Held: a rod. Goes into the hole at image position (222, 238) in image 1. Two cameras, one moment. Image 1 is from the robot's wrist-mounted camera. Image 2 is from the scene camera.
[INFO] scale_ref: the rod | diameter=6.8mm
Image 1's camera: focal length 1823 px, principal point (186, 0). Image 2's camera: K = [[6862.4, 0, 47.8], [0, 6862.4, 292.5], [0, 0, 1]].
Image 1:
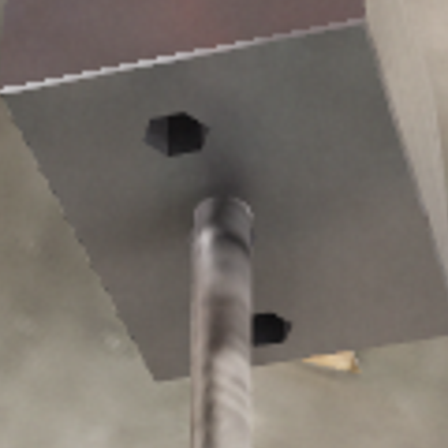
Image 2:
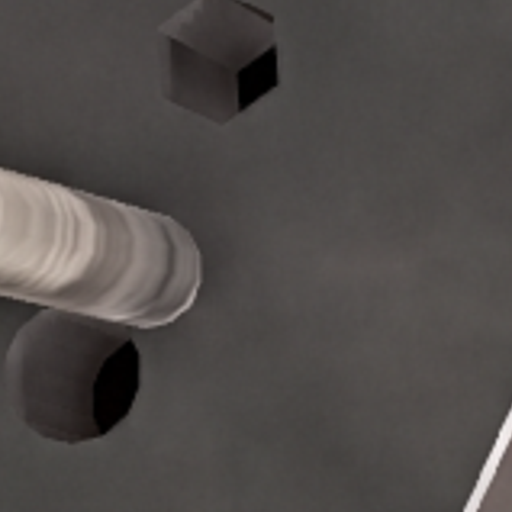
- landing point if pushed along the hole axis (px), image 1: (222, 199)
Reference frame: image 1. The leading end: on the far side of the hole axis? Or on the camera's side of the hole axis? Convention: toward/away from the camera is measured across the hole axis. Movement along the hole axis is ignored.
camera's side
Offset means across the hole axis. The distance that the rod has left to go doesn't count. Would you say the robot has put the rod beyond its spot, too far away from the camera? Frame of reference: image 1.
No
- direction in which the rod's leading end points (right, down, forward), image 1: [0.02, -0.74, 0.67]
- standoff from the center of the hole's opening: 2 mm
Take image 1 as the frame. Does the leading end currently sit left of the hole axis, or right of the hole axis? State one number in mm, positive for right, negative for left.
0
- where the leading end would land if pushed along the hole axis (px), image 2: (154, 273)
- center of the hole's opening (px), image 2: (72, 372)
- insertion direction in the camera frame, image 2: [0.25, 0.09, 0.96]
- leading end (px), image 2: (146, 270)
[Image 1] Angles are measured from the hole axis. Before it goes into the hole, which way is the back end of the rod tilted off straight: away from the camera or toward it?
The back end is tilted 3° away from the camera.
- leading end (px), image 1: (222, 213)
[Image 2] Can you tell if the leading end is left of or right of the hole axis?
right
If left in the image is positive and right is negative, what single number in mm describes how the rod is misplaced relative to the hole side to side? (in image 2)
-5 mm
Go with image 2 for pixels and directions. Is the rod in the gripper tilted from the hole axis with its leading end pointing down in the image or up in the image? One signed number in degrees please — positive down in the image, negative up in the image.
-1
